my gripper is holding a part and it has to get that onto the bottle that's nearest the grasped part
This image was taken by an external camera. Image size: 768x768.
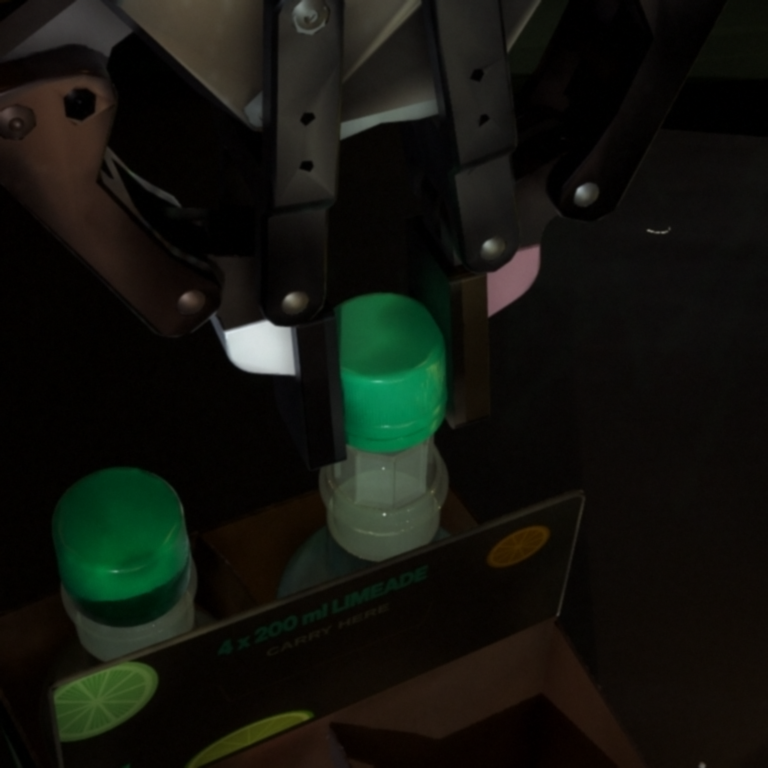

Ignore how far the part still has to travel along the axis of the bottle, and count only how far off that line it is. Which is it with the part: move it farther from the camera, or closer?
Move it closer to the camera, 0.7 mm.
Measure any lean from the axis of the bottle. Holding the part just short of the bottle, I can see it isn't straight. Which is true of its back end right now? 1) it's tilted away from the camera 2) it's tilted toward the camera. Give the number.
1
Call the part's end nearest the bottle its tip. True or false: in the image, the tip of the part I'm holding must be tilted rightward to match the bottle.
False
